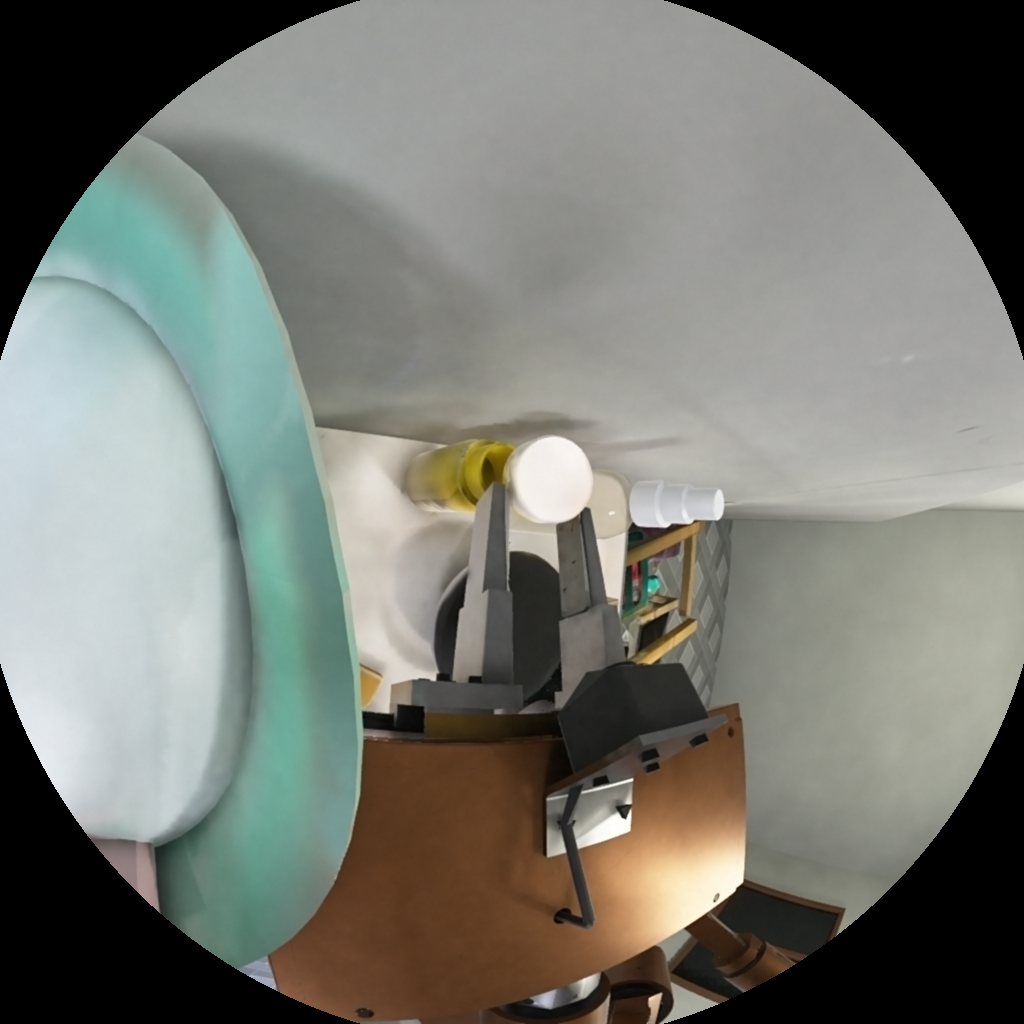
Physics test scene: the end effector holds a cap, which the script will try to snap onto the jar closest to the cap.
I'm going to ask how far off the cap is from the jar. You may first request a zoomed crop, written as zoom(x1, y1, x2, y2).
zoom(440, 400, 600, 560)
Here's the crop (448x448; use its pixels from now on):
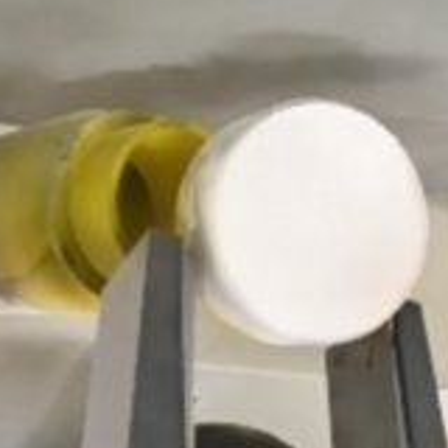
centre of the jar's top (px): (179,203)
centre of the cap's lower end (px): (282,228)
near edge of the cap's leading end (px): (172,241)
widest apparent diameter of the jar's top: 170 px
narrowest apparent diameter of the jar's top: 135 px
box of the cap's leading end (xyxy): [172, 114, 382, 343]
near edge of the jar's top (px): (107,209)
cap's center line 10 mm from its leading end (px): (313,222)
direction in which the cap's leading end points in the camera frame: [-0.33, 0.00, 0.94]
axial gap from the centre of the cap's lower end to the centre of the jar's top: 22.3 mm
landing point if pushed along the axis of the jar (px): (182,235)
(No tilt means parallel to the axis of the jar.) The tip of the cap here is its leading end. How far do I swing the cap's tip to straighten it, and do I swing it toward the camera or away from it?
19°, toward the camera
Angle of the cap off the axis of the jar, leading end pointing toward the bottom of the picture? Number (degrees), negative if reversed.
3
